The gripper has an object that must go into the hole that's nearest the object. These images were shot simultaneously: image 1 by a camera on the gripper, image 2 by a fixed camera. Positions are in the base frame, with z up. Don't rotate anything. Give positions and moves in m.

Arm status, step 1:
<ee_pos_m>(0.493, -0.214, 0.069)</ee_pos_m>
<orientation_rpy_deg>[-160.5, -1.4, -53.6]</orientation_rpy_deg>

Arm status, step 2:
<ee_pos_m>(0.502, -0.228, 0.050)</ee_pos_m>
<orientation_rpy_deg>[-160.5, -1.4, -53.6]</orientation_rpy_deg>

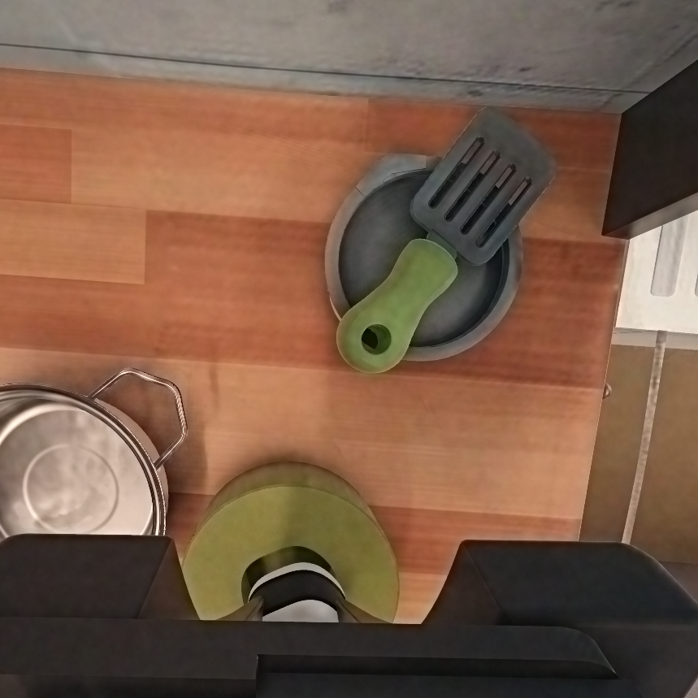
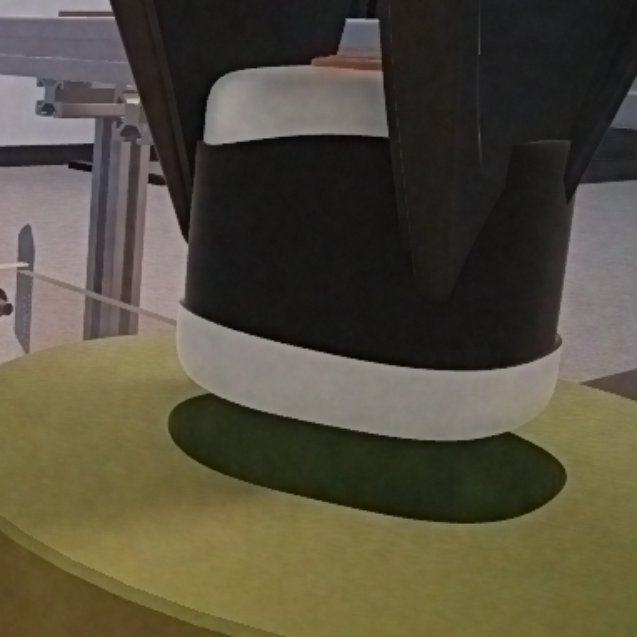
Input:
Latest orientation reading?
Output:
[-160.5, -1.4, -53.6]
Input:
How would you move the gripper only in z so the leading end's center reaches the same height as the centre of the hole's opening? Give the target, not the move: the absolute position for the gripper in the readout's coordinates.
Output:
(0.502, -0.228, 0.045)
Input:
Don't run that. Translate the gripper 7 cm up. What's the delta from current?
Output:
(0.000, 0.000, 0.070)
